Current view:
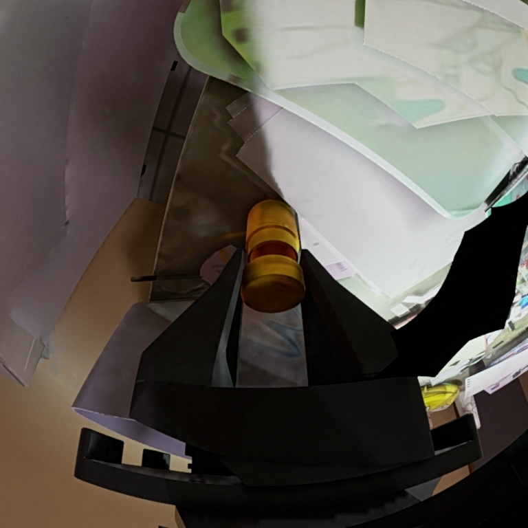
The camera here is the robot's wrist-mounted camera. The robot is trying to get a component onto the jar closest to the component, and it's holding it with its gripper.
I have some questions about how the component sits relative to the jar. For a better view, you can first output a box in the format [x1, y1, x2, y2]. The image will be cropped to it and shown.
[220, 230, 320, 330]
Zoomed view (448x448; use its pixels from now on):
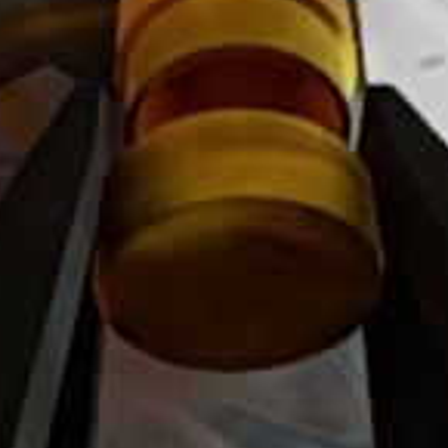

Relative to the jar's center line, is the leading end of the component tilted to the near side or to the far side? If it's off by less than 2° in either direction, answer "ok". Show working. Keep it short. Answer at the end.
If it were straight, the component would be seen about 45° from end-on
It's seen about 48° from end-on
Its rear end leans 48 - 45 = 3° to the far side, so its leading end points to the near side
Answer: near side

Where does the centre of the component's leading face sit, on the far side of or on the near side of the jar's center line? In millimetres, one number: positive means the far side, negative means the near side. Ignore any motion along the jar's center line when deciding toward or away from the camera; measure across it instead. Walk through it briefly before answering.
Leading end at (235, 209), jar at (238, 134)
Gap along the axis ≈ 8.8 mm
Pushed straight on, it lands at (233, 152)
Its miss has a component of 17.6 px to the far side
Scale that way ≈ 6.88 px/mm
Offset = 17.6 / 6.88 = 2.6 mm
Answer: +2.6
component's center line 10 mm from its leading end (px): (239, 286)
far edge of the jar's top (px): (241, 215)
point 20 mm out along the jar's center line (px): (244, 275)
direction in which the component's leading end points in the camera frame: [-0.02, -0.71, 0.70]
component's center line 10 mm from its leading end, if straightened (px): (238, 283)
